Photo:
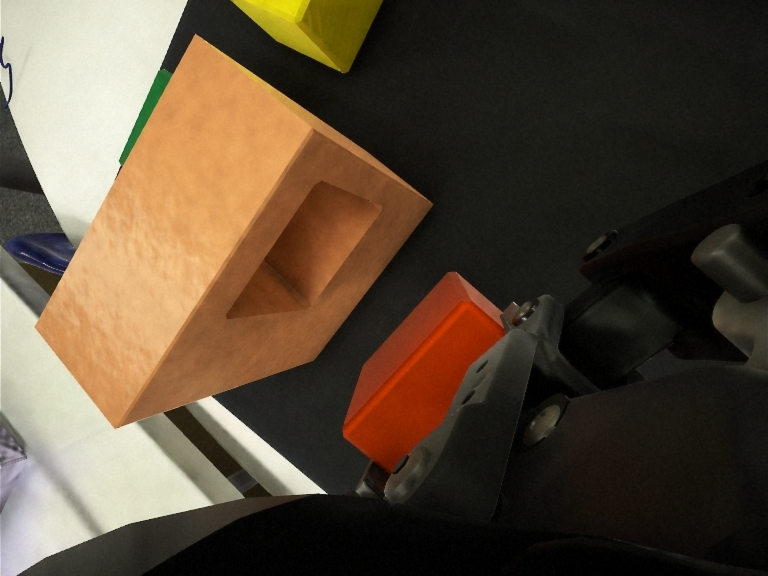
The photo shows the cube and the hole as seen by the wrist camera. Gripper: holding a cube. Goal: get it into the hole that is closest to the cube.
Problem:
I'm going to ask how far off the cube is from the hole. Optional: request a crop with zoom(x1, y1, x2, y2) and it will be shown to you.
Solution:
zoom(150, 100, 560, 510)
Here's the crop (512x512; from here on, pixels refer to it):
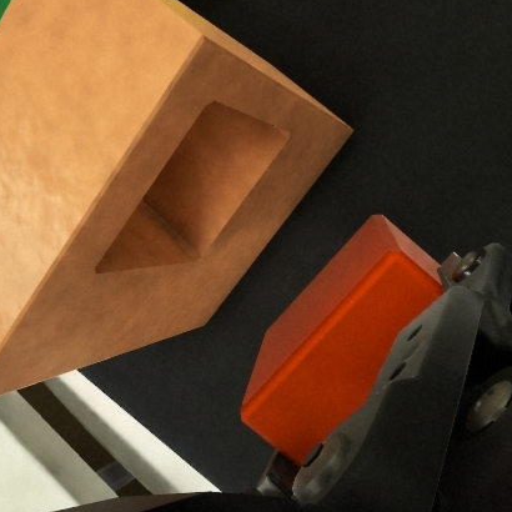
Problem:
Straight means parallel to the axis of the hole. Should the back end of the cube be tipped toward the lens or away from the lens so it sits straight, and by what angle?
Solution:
Toward the lens, 19°
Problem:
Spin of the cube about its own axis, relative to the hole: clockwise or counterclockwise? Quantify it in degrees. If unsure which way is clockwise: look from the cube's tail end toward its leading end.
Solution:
3° clockwise
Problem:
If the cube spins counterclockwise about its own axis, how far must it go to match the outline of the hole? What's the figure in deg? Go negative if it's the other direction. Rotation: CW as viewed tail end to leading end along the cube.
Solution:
3
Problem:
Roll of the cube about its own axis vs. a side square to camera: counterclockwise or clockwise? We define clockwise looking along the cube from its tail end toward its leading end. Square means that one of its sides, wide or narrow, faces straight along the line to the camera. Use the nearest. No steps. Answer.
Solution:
Counterclockwise
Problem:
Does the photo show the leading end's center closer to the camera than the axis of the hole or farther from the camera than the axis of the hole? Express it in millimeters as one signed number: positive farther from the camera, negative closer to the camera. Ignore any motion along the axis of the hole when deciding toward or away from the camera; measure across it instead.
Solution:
-2.2
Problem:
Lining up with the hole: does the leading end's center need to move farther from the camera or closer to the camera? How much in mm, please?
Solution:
2.2 mm farther
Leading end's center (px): (314, 299)
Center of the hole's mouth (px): (203, 195)
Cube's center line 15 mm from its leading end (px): (360, 338)
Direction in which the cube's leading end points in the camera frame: [-0.76, -0.65, -0.07]
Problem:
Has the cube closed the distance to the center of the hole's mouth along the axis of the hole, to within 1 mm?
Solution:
No
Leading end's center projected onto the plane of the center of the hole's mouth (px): (200, 194)
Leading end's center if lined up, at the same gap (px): (316, 299)
